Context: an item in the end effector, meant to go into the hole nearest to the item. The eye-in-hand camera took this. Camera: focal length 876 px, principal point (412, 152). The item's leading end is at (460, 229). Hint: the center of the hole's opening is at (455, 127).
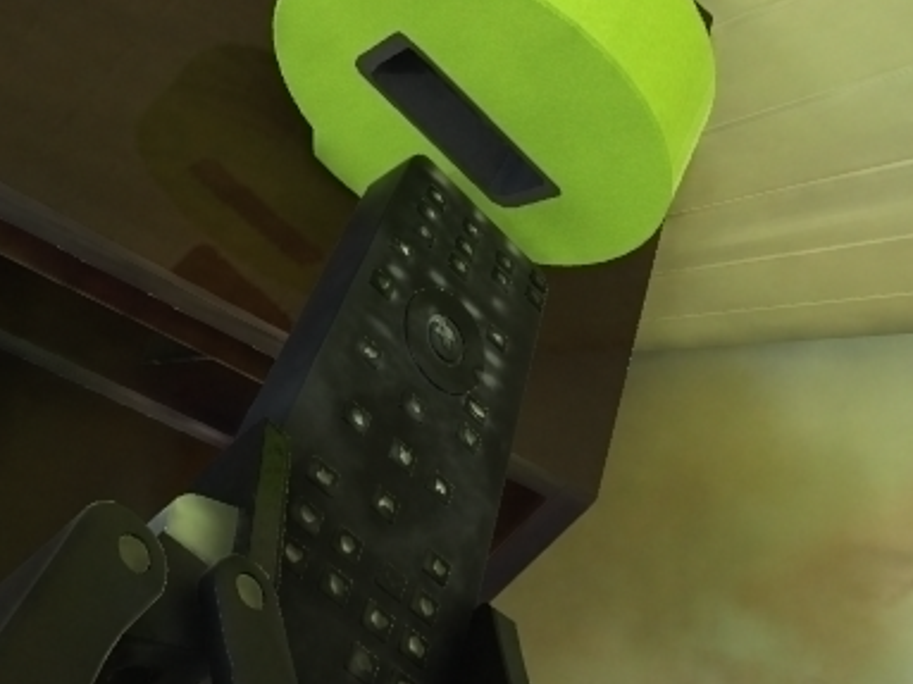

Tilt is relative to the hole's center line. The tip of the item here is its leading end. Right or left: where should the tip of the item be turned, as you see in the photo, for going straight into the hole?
right

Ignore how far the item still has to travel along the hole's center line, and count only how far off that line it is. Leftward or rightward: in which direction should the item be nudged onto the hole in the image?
Leftward

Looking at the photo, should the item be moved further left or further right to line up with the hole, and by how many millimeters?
Further left, 17 mm

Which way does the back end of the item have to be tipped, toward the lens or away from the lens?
Away from the lens

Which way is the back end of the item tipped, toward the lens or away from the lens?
Toward the lens

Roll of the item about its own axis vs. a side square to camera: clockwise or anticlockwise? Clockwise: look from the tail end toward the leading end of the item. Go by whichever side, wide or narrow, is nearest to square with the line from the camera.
clockwise

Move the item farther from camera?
No

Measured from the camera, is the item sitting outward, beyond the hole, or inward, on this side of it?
Outward

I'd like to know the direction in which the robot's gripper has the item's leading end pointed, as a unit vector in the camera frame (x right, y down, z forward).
[0.28, -0.57, 0.78]

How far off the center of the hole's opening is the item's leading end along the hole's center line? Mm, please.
26 mm

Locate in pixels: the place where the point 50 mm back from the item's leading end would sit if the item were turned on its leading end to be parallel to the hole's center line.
(375, 372)

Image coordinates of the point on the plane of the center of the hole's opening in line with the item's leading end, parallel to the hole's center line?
(497, 166)

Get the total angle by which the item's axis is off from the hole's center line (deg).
21°
